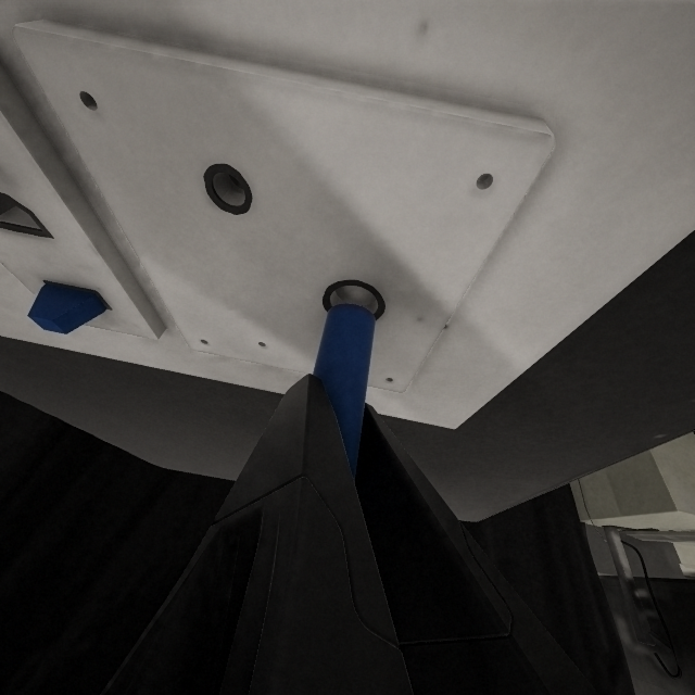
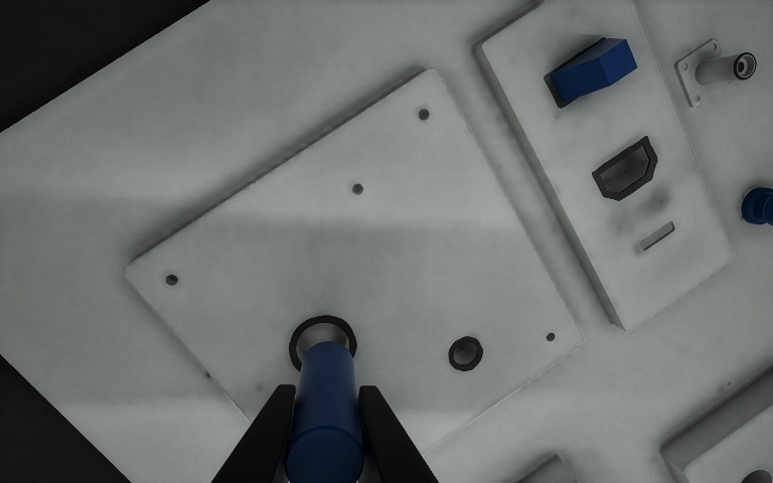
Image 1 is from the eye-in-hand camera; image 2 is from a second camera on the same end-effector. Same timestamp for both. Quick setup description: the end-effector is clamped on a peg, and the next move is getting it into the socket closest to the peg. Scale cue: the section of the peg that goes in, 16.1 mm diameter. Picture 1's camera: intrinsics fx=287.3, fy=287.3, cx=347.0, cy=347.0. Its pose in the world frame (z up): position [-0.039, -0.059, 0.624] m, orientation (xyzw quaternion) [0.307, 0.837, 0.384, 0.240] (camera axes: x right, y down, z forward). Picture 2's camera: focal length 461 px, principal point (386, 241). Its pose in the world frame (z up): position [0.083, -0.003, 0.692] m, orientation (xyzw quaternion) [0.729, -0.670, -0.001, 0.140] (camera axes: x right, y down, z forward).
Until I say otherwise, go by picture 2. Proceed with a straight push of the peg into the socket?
Not yet. Swing the peg's rear end 3.8° to the right and 4.7° away from the viewer, pivoting on its leading end. Move the peg 0.8 mm to the left and 2.2 mm toward the viewer. Then guide it straight in.

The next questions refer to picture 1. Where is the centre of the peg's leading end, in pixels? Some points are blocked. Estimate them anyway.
(351, 318)

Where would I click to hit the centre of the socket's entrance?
(353, 304)

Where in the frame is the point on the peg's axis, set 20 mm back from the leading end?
(341, 372)

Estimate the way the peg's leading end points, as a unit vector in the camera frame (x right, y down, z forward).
[0.16, -0.85, 0.50]

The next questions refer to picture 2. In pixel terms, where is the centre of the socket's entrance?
(323, 347)

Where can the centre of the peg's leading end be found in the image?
(328, 365)

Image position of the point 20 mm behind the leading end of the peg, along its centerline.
(327, 395)

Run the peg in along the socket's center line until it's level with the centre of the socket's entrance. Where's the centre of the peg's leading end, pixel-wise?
(326, 353)

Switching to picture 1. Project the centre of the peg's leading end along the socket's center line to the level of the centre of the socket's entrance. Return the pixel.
(355, 299)

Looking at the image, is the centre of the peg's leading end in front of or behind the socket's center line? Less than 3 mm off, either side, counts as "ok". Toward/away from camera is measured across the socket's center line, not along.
ok

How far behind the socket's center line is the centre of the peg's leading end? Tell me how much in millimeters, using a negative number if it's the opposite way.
-2.3
